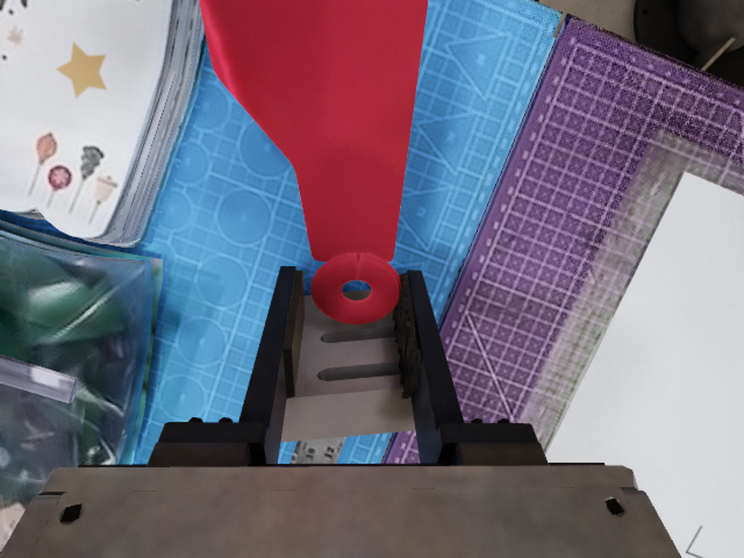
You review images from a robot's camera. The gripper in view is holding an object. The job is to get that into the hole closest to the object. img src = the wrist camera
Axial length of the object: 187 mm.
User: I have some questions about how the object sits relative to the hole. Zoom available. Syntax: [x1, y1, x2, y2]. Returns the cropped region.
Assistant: [120, 0, 560, 440]
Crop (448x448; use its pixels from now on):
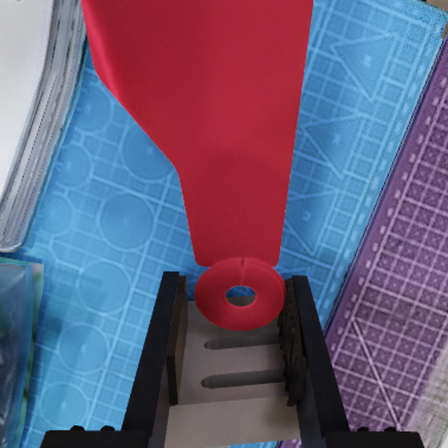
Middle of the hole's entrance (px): (247, 341)
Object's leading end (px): (245, 330)
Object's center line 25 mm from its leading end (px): (239, 283)
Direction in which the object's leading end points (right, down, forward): [0.09, 0.84, 0.53]
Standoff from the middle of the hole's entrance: 6.5 mm
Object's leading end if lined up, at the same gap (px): (246, 330)
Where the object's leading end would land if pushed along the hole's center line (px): (247, 341)
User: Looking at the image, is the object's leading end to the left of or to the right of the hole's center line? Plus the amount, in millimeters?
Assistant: 0.2 mm left
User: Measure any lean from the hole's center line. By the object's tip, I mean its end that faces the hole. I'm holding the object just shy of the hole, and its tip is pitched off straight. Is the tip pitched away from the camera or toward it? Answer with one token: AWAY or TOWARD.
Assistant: TOWARD
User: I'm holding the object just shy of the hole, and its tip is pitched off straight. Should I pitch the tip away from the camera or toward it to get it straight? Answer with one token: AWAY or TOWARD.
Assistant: AWAY
